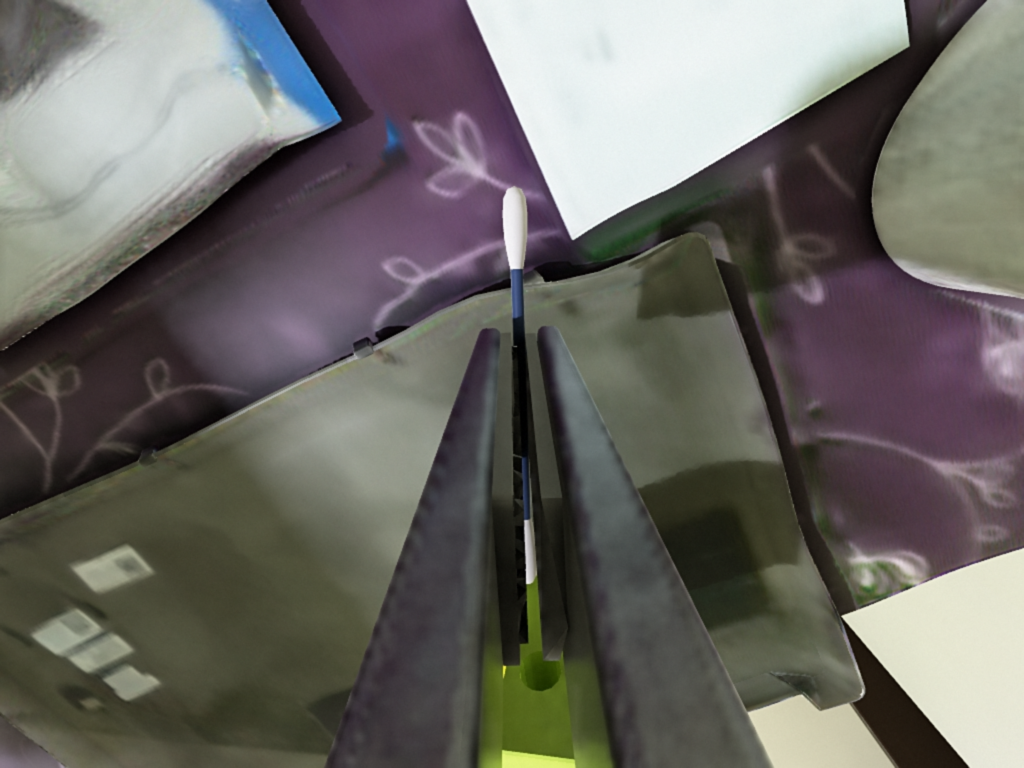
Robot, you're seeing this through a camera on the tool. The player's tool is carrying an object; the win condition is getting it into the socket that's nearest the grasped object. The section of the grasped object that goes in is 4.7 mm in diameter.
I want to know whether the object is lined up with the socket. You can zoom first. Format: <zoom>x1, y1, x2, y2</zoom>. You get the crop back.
<zoom>400, 420, 730, 750</zoom>
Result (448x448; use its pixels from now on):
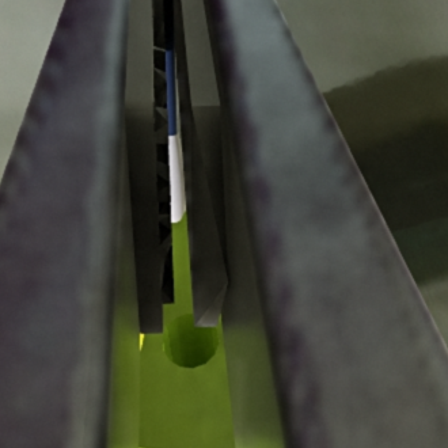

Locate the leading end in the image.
[173, 221]

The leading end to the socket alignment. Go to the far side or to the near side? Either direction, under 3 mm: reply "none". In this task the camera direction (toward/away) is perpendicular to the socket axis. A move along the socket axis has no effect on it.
none

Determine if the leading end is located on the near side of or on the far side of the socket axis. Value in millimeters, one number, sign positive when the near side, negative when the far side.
2.2

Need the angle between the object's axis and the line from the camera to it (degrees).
57°

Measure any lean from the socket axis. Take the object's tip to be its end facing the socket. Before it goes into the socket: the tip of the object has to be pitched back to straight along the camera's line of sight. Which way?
Away from the lens

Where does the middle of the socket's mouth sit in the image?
[190, 339]

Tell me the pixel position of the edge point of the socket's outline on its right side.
[218, 335]

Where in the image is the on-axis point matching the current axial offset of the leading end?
[172, 211]

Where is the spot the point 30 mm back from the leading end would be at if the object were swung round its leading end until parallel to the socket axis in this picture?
[149, 54]

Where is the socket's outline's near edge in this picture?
[194, 367]

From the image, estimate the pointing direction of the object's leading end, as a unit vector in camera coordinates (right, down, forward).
[0.04, 0.99, 0.16]

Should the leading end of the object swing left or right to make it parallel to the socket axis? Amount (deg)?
Right, 6°

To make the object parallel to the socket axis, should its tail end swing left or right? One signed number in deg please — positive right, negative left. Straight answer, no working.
-6

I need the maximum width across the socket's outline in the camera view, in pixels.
57 px

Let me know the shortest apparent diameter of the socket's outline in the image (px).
53 px

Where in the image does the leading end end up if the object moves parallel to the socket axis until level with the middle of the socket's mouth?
[191, 351]
